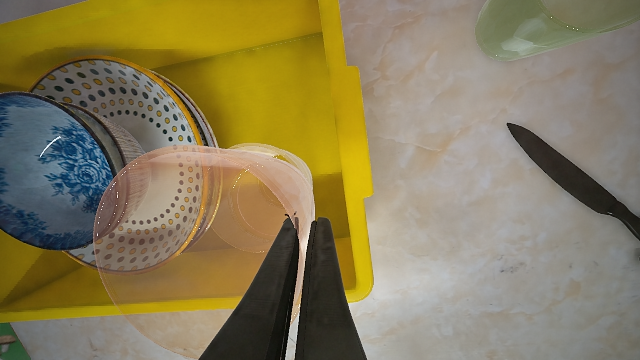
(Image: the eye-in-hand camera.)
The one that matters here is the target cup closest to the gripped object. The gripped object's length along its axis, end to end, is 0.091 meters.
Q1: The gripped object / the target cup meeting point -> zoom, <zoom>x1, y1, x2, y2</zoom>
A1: <zoom>200, 80, 430, 310</zoom>
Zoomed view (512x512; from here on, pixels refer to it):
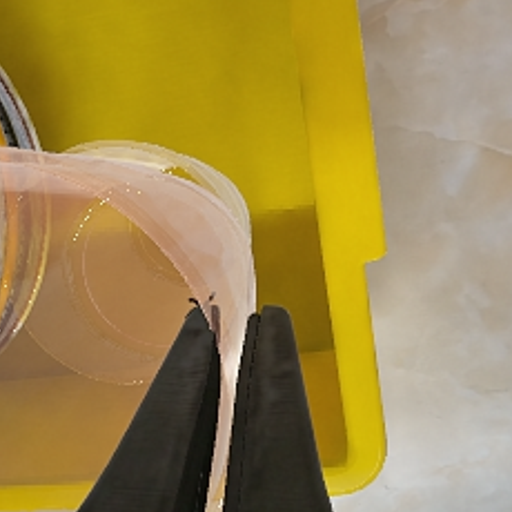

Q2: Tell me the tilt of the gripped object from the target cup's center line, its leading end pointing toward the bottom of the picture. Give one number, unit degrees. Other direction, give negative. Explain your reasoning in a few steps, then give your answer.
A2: Leading end at [160, 269]
50 mm back along its center line: [94, 320]
If it were straight, that would be at [94, 318]
The difference has a component of 2.4 px toward the bottom of the picture
At about 4.07 px/mm, that's 2.4 / 4.07 = 0.6 mm
Its rear end leans asin(0.6 / 50) = 1° that way, so its leading end points toward the top of the picture
Answer: -1

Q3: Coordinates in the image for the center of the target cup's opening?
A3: [118, 266]

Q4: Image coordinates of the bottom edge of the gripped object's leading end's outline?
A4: [163, 359]

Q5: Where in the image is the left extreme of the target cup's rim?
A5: [6, 263]

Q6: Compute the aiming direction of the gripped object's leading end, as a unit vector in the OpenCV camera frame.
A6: [0.12, -0.16, 0.98]

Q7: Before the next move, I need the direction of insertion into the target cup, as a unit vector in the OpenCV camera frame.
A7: [0.12, -0.15, 0.98]

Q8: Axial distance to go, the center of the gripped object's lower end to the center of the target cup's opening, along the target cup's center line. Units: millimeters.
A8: 2.8 mm

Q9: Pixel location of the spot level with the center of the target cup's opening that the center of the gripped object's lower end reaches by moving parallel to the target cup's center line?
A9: [163, 267]

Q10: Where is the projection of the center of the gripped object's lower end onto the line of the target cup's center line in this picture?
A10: [114, 268]

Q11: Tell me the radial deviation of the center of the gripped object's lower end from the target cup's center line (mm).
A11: 15.6
